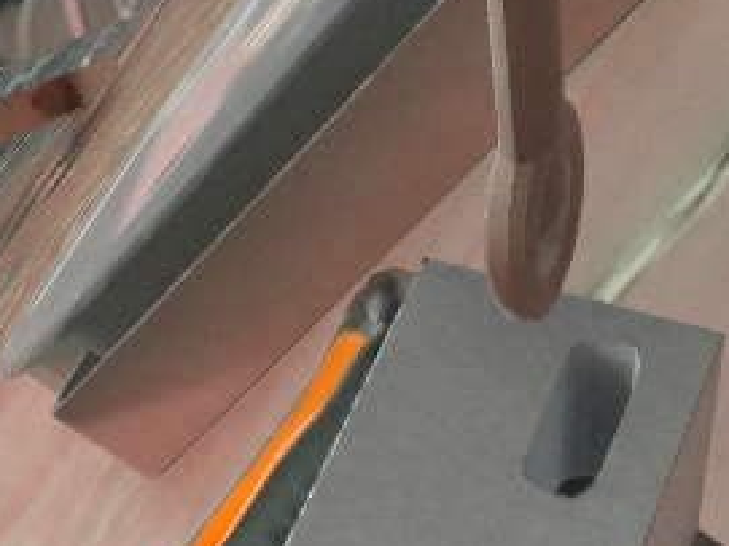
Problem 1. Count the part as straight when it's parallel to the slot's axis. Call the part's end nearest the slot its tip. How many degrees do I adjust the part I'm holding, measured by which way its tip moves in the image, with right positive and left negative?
-6.3°
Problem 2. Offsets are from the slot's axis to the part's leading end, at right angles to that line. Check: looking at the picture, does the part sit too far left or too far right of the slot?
Too far left
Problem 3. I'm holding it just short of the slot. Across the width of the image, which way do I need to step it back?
To the right.
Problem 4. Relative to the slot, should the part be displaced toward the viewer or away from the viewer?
Toward the viewer
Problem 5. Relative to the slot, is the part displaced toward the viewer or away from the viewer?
Away from the viewer
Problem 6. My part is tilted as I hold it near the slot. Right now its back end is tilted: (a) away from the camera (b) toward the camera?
a
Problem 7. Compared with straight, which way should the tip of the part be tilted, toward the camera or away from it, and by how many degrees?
Away from the camera, 3.2°
